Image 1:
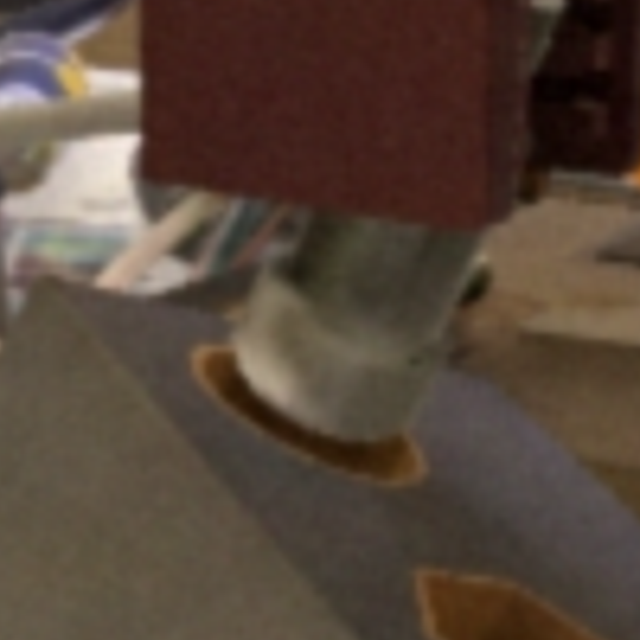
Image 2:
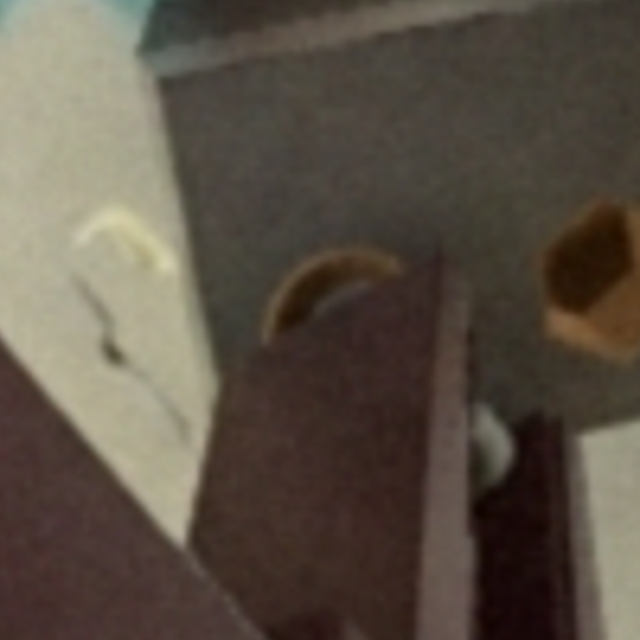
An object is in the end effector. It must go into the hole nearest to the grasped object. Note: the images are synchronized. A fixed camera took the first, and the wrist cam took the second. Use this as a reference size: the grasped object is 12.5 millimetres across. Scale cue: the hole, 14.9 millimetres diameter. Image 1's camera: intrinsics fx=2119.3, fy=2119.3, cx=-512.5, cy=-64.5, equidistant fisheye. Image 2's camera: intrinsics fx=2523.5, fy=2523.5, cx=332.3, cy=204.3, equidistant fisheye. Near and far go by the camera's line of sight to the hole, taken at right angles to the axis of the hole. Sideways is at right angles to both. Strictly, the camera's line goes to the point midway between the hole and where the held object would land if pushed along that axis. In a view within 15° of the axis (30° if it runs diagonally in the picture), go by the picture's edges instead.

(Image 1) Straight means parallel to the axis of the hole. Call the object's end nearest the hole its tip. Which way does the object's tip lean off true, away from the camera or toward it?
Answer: Away
